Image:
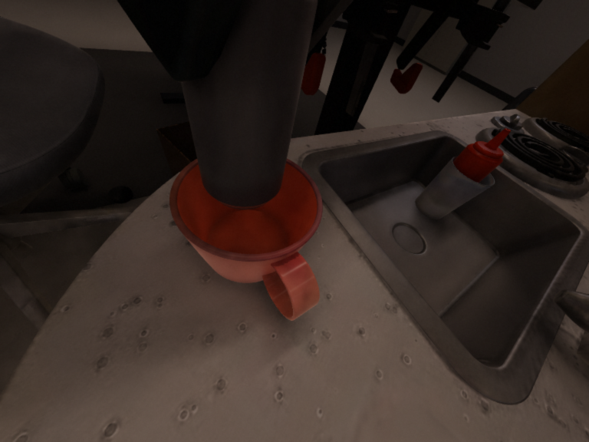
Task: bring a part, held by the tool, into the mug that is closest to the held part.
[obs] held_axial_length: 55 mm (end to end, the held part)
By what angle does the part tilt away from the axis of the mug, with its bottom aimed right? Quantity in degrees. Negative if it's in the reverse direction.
+1
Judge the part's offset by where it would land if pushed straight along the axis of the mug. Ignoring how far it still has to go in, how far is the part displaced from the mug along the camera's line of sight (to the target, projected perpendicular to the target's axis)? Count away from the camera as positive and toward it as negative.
+1.5 mm
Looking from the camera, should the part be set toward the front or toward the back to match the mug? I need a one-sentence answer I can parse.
It should be set toward the front.
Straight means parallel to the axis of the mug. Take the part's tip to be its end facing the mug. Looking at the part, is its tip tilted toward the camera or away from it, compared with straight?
toward
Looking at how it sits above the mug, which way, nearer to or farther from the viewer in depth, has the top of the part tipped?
Away from the viewer
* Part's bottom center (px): [243, 186]
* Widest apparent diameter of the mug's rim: 142 px
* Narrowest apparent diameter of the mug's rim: 103 px
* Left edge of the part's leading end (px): [209, 183]
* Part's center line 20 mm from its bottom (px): [243, 137]
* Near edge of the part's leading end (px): [242, 210]
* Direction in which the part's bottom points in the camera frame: [-0.20, 0.60, 0.77]
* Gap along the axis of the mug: 1.4 mm
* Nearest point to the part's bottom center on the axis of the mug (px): [253, 189]
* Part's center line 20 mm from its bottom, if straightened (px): [244, 138]
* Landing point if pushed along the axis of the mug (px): [243, 188]
